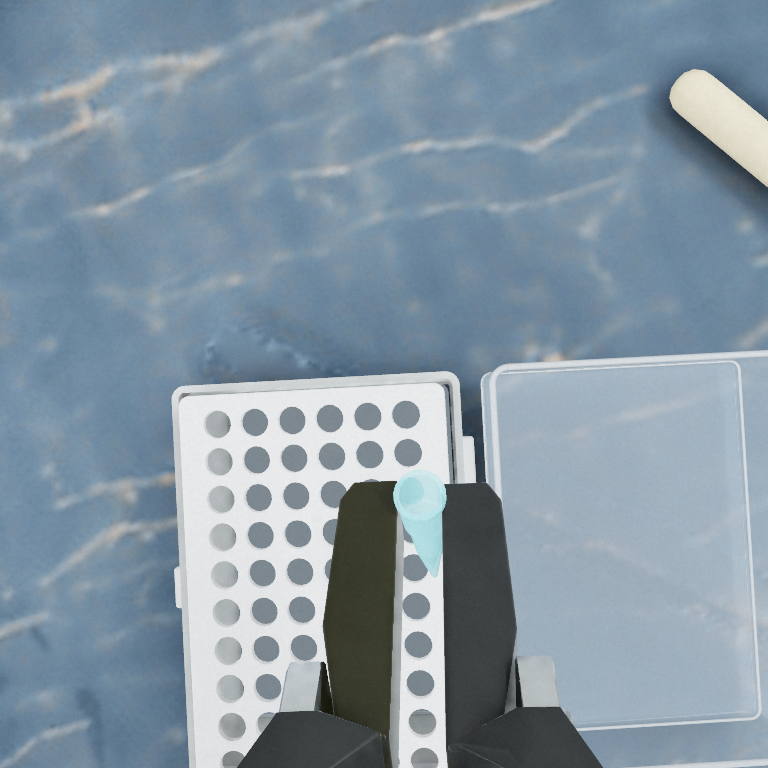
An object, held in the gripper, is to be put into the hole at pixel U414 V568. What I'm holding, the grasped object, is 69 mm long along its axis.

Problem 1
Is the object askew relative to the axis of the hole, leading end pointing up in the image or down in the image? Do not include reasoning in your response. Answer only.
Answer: Down

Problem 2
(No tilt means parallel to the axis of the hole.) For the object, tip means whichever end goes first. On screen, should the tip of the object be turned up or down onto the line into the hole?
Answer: up

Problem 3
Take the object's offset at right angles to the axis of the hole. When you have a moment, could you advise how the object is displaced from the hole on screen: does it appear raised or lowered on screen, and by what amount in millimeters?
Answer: Raised, 1.5 mm

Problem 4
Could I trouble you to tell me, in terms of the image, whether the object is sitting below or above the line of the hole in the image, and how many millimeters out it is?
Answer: Above, 1.5 mm

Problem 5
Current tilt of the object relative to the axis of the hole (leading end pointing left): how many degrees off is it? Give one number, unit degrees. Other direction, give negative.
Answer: -1
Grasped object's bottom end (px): [434, 574]
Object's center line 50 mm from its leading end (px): [424, 522]
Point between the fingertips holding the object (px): [423, 506]
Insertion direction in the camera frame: [0.08, 0.01, 1.00]
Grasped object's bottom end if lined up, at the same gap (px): [411, 580]
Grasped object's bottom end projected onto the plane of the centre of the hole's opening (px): [435, 563]
